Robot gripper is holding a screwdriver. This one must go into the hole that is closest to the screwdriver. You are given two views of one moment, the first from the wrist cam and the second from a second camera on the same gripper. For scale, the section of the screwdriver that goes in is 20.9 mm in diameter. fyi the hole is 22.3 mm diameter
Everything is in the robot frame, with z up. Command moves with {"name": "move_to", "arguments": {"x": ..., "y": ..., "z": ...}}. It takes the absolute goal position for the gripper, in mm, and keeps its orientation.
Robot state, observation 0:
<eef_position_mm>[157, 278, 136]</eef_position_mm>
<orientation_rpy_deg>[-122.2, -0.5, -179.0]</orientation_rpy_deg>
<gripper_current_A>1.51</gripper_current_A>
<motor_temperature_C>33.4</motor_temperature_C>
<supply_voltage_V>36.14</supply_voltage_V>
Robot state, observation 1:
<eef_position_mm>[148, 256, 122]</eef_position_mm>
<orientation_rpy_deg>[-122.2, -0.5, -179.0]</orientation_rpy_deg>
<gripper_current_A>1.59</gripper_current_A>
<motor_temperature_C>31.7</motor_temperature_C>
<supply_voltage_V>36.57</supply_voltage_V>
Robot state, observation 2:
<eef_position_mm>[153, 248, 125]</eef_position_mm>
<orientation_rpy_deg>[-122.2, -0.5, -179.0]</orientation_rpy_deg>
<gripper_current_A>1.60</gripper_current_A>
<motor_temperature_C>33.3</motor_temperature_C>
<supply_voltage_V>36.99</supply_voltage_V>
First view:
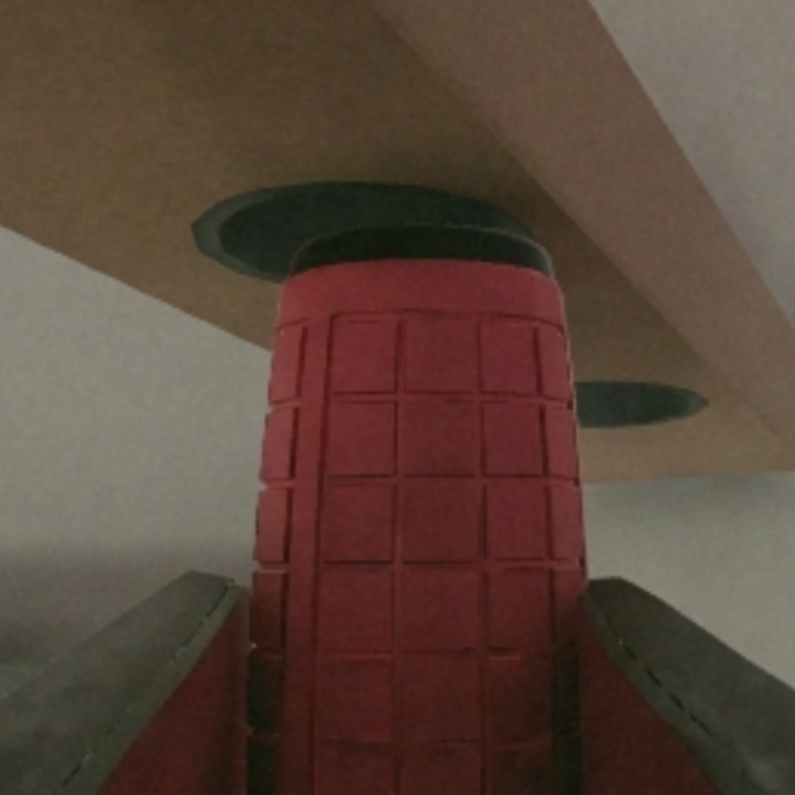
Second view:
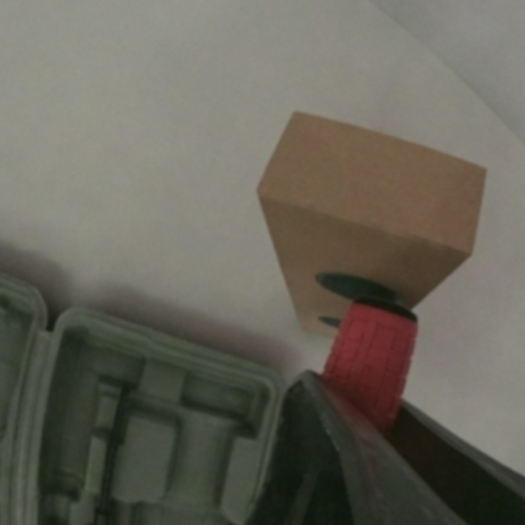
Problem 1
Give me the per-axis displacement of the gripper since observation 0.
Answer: [-4, -30, -11]
